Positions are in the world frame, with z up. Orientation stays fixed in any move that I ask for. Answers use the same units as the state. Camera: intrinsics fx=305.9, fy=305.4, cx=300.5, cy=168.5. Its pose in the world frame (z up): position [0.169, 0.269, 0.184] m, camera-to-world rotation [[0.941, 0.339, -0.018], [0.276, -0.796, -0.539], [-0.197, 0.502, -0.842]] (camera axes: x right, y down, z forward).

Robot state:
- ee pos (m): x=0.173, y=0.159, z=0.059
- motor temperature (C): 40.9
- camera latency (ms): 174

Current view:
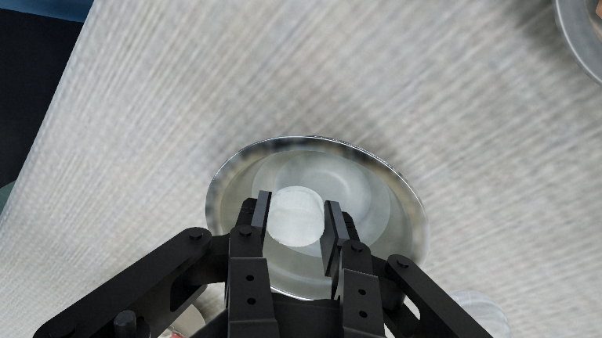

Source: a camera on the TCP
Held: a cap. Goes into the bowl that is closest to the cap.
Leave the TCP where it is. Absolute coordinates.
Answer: x=0.173, y=0.159, z=0.059
